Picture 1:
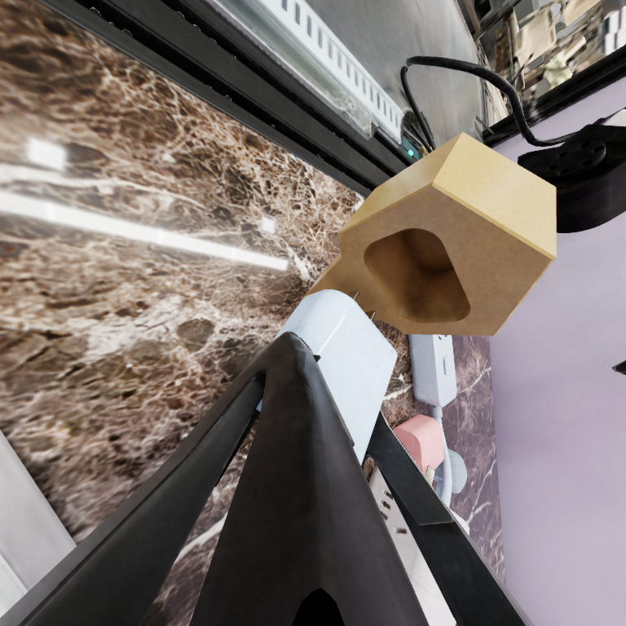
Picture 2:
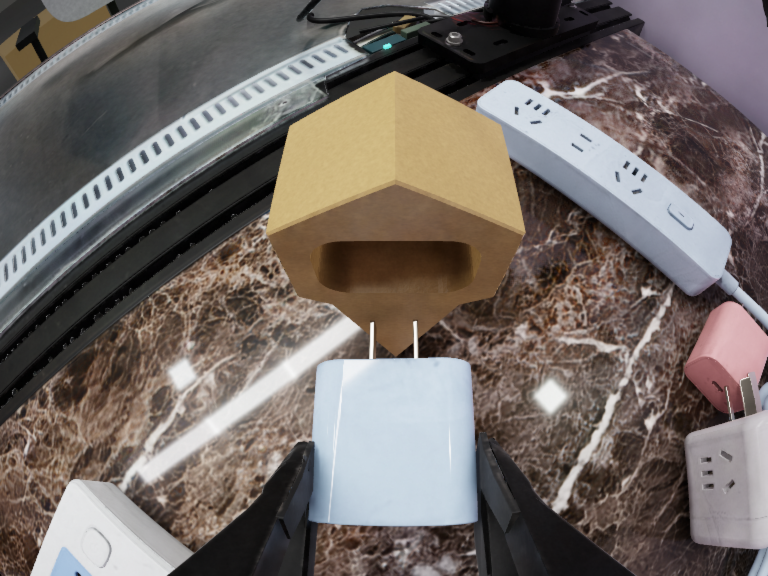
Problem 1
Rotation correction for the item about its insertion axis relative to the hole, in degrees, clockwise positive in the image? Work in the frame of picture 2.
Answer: +3
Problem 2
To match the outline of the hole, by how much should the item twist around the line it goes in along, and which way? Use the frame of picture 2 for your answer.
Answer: Clockwise, 3°.
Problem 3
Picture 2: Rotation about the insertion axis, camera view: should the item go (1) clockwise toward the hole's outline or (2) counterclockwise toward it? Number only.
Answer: 1
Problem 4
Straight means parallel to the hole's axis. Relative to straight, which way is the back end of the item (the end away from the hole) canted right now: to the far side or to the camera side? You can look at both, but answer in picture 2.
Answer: Camera side
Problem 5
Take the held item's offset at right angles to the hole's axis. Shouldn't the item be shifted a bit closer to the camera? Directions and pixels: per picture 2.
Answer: Yes
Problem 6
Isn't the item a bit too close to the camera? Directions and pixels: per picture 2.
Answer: No
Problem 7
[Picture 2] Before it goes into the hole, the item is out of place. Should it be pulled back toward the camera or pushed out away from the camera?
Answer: Pulled back
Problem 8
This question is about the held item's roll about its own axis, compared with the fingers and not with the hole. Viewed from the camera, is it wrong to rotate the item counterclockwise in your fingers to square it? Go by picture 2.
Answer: Yes
